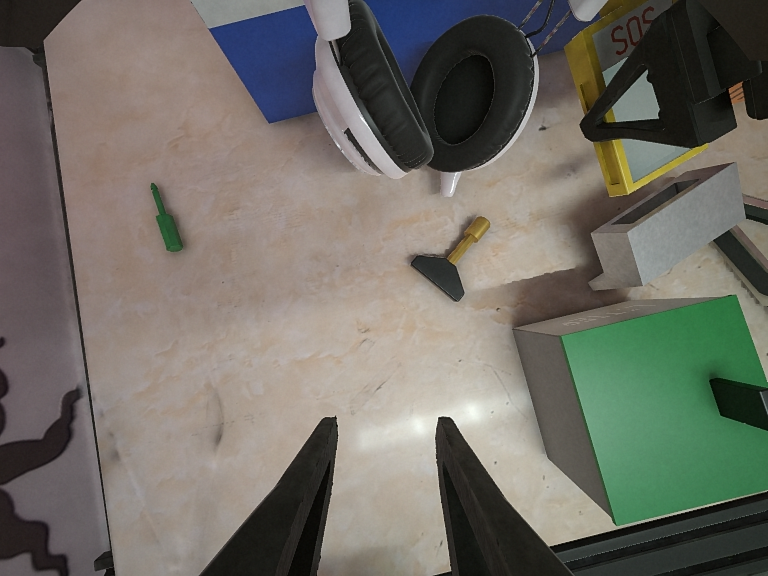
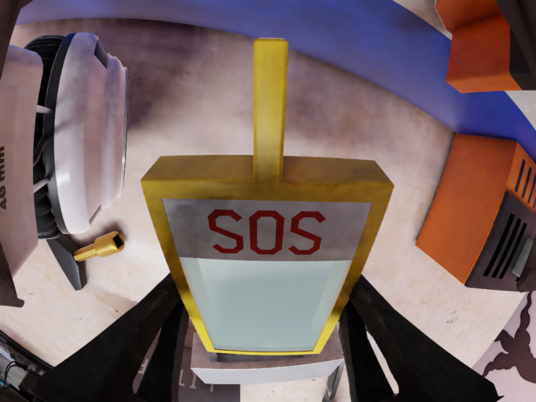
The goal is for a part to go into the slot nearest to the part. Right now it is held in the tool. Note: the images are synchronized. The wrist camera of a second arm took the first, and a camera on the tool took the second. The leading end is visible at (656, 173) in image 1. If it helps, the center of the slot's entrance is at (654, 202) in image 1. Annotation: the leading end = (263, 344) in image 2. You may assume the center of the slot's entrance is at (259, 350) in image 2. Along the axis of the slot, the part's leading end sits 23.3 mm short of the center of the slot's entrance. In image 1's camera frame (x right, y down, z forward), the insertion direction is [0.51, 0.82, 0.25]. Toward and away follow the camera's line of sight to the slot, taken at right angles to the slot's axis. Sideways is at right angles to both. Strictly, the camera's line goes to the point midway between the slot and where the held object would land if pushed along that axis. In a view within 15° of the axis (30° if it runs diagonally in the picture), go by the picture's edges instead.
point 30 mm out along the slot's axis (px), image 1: (646, 168)
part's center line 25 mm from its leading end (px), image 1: (649, 143)
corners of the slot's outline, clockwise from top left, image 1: (609, 224), (675, 182), (702, 177), (632, 223)
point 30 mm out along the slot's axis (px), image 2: (259, 334)
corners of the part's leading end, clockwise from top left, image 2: (209, 329), (318, 331), (320, 353), (206, 351)
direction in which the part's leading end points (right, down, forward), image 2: [-0.02, 0.82, 0.57]
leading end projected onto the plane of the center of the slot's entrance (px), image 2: (263, 355)
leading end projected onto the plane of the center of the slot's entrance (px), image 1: (663, 199)

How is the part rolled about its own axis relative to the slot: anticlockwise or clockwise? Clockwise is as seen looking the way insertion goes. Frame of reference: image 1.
clockwise

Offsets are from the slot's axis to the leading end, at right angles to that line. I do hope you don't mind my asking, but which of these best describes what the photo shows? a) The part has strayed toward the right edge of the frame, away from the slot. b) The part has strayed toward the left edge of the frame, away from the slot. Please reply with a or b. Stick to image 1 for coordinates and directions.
a

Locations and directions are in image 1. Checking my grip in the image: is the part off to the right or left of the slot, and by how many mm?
Right, 4.9 mm

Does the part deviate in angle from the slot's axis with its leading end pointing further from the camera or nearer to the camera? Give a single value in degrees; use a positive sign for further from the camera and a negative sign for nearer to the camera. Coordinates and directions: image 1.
-1

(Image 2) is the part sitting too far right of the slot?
yes

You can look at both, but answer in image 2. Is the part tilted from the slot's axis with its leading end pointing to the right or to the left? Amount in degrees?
1° left
